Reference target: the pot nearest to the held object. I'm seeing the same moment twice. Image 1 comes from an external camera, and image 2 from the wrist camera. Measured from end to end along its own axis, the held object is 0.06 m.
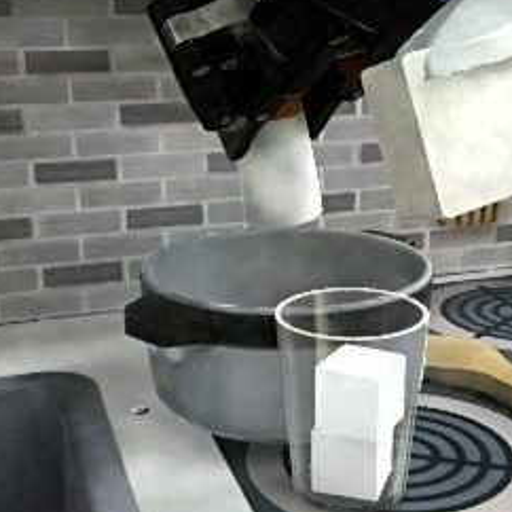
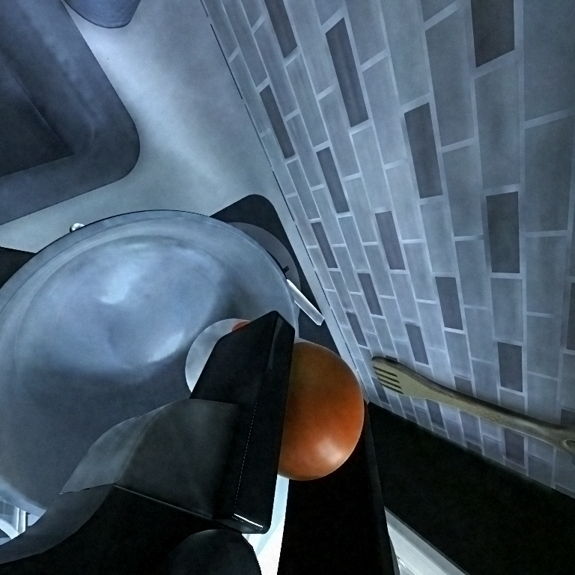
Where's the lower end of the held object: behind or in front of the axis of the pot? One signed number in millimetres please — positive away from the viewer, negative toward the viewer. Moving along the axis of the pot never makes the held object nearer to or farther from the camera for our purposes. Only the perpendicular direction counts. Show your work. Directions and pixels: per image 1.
Image 1: leading end at (283, 216), pot at (287, 262)
Image 2: leading end at (230, 361), pot at (190, 362)
Let g be the gap along the axis, d the offset away from image 1's camera, and s the offset to the right in image 1
s ≈ -1.2 mm
In image 1 it looks 19.8 mm out along the axis: 0.96 g + 0.28 d = 19.8
In image 2 it looks -9.5 mm across the axis (down is positive): -0.9 d + 0.43 s = -9.5
Solving: g = 17.7 mm, d = 10.0 mm
=> 10.0

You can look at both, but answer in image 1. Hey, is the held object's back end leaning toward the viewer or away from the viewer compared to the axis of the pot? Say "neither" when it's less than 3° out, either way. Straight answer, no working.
Toward

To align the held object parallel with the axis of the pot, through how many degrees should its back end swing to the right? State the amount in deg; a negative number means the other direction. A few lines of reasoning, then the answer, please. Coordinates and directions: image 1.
Leading end at (283, 216)
30 mm back along its center line: (274, 150)
If it were straight, that would be at (283, 148)
The difference has a component of 9.1 px to the left
At about 2.35 px/mm, that's 9.1 / 2.35 = 3.9 mm
Its back end leans asin(3.9 / 30) = 7° that way, so its leading end points to the right
=> 7
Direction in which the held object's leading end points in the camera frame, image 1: [0.12, 0.93, 0.35]
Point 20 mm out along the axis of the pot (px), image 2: (209, 379)
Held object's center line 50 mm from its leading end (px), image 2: (311, 410)
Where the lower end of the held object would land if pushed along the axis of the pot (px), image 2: (211, 349)
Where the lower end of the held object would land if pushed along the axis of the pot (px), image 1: (284, 255)

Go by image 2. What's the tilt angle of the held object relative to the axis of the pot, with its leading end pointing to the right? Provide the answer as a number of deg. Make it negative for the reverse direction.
6
